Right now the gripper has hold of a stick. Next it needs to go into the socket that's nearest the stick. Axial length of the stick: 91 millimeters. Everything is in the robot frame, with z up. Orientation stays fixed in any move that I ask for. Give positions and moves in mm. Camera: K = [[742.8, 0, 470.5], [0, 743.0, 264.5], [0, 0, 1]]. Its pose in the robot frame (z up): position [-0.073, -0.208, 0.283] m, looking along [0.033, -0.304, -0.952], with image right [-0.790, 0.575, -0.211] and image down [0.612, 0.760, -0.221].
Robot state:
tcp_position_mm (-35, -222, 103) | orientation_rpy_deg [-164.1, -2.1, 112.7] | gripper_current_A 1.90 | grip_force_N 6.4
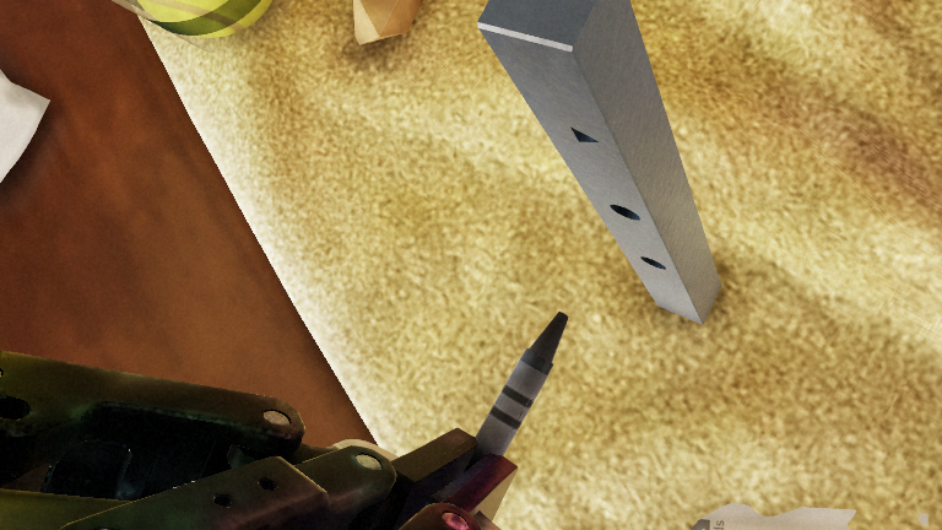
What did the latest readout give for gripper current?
1.90 A

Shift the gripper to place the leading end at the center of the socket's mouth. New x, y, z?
(-61, -232, 104)

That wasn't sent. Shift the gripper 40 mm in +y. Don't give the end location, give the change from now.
(0, 40, 0)
